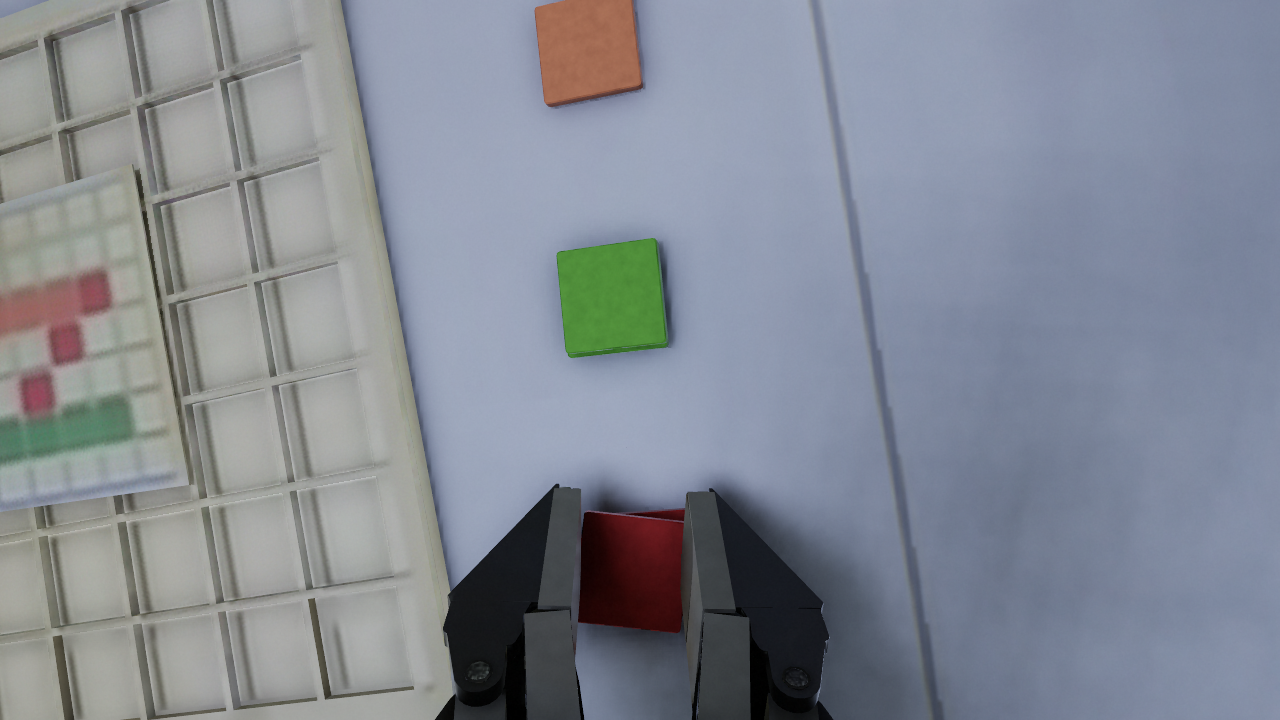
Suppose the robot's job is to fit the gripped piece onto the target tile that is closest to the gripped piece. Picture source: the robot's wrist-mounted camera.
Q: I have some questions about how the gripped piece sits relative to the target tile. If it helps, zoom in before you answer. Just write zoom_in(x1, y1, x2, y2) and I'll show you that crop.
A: zoom_in(530, 450, 770, 690)
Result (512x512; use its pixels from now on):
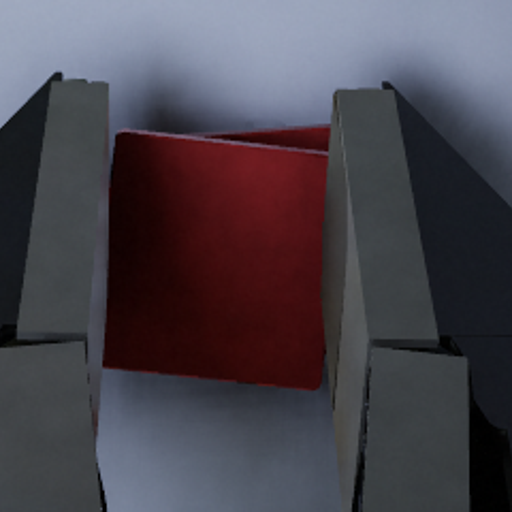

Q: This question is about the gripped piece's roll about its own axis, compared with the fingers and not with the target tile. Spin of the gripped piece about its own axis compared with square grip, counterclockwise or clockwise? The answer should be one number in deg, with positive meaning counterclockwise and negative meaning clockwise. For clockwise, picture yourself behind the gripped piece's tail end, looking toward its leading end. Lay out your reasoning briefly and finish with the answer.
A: Across its leading end, its midline runs from (102, 242) to (331, 268)
Square in the fingers, that would run from (102, 253) to (332, 257)
So it's rolled about 5° clockwise
Answer: -5

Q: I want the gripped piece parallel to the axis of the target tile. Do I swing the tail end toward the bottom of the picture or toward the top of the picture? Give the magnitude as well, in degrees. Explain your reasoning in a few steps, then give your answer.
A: Leading end at (217, 255)
10 mm back along its center line: (219, 277)
If it were straight, that would be at (195, 279)
The difference has a component of 2.7 px toward the top of the picture
At about 9.52 px/mm, that's 2.7 / 9.52 = 0.3 mm
Its tail end leans asin(0.3 / 10) = 2° that way, so its leading end points toward the bottom of the picture
Answer: 2 degrees down

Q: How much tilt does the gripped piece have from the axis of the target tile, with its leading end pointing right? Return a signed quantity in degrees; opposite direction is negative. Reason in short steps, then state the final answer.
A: Leading end at (217, 255)
10 mm back along its center line: (219, 277)
If it were straight, that would be at (195, 279)
The difference has a component of 23.6 px right
At about 9.22 px/mm, that's 23.6 / 9.22 = 2.6 mm
Its tail end leans asin(2.6 / 10) = 15° that way, so its leading end points left
Answer: -15

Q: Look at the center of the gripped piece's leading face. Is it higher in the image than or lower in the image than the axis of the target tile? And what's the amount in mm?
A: 0.5 mm higher

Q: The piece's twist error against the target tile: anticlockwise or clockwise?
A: The twist error is clockwise.

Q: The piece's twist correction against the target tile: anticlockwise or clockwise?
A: The twist correction is anticlockwise.

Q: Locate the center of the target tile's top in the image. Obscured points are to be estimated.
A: (235, 246)

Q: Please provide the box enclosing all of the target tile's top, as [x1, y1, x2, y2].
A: [116, 126, 359, 364]

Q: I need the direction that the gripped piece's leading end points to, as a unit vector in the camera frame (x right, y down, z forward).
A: [-0.04, 0.05, 1.00]

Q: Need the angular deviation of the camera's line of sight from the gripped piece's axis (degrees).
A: 13

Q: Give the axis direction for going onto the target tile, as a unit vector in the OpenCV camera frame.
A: [0.22, 0.02, 0.97]

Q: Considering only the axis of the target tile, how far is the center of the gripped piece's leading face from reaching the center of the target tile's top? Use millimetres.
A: 6.3 mm

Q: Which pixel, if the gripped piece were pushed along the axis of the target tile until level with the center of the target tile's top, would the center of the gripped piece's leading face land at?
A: (230, 242)
